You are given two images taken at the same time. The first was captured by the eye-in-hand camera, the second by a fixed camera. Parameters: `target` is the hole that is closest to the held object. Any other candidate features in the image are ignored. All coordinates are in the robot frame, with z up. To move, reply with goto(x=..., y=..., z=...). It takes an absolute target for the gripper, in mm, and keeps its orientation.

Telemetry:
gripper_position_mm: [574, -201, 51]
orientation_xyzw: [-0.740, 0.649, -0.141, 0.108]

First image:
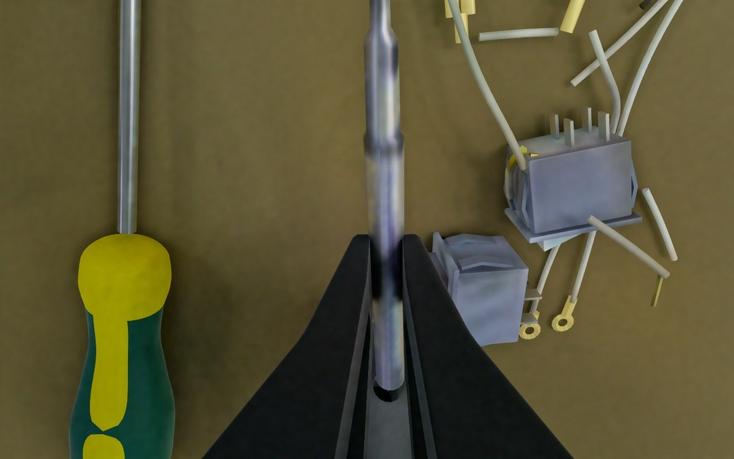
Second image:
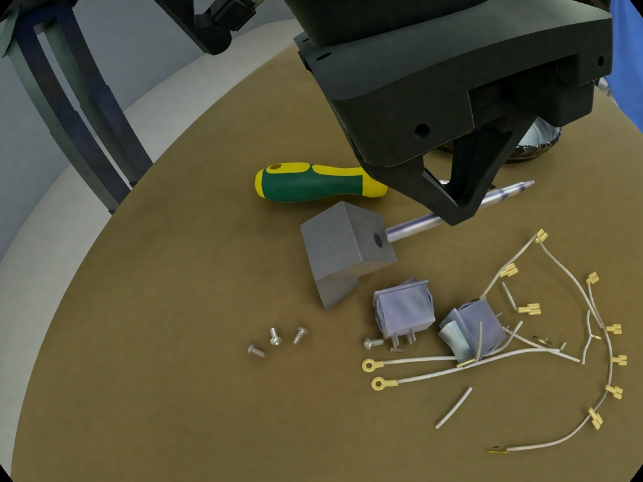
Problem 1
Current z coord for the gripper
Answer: 51
